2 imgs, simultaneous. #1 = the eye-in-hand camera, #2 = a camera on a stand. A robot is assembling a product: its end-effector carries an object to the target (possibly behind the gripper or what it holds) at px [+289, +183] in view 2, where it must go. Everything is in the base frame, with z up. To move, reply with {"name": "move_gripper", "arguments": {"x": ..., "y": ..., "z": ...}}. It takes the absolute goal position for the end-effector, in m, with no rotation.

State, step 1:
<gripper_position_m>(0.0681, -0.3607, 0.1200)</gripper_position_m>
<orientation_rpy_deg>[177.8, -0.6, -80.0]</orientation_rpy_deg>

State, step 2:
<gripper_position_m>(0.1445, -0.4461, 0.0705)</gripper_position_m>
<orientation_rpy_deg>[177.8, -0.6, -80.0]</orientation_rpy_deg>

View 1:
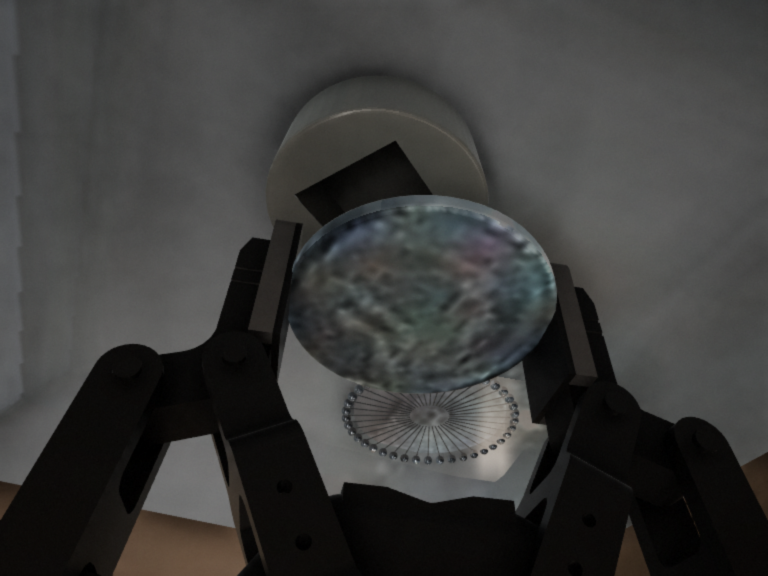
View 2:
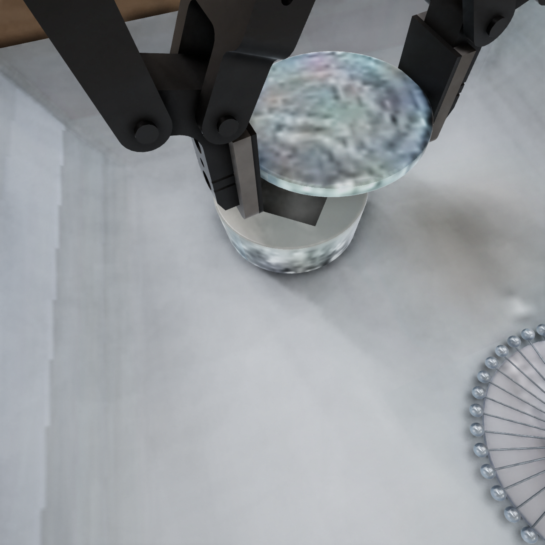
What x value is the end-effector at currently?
0.1445

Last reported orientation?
[177.8, -0.6, -80.0]

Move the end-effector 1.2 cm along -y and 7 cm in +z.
{"name": "move_gripper", "arguments": {"x": 0.1445, "y": -0.4581, "z": 0.1405}}

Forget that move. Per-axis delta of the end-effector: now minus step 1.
(0.0764, -0.0854, -0.0495)

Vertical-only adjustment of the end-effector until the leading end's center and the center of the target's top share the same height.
{"name": "move_gripper", "arguments": {"x": 0.1445, "y": -0.4461, "z": 0.0433}}
